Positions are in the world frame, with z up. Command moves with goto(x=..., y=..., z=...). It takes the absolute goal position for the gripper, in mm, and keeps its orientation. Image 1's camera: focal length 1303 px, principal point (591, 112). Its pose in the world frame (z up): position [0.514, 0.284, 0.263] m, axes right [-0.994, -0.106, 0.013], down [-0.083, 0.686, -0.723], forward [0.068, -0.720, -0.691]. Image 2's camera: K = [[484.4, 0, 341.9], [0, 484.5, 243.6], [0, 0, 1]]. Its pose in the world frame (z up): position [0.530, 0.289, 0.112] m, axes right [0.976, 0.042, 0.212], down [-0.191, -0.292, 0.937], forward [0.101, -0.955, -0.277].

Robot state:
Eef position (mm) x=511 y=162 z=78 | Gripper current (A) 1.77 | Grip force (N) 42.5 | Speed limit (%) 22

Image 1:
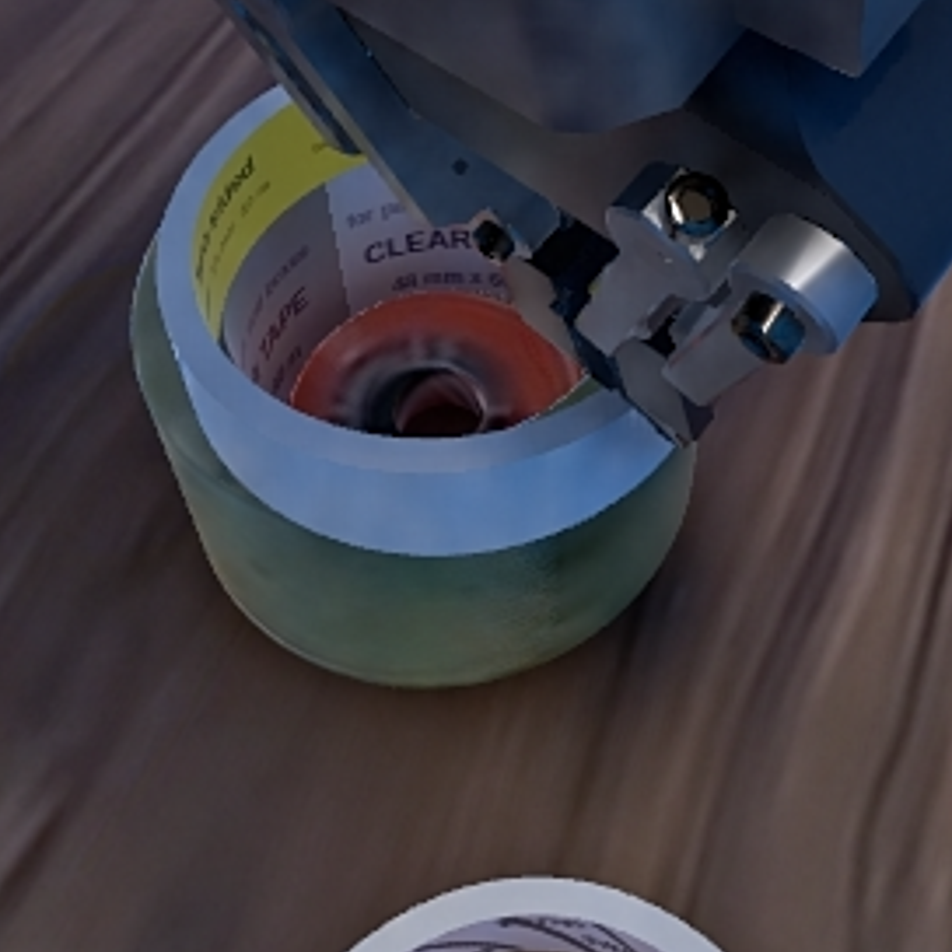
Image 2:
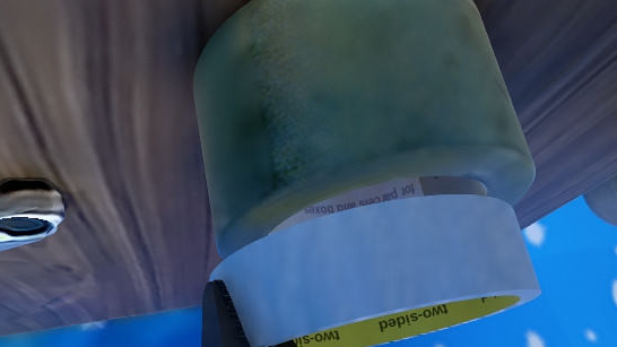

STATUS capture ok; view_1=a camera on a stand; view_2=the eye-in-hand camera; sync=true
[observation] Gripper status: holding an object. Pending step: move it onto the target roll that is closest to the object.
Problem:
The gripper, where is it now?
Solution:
x=511 y=162 z=78
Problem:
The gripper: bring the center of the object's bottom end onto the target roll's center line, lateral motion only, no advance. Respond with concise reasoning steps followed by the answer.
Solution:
Now at x=511 y=162 z=78
Move by x=11 y=-22 z=0
x: 511 + 11 = 522
y: 162 - 22 = 140
z: 78 + 0 = 78
=> goto(x=522, y=140, z=78)
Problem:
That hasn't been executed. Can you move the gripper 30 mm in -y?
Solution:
goto(x=511, y=132, z=78)
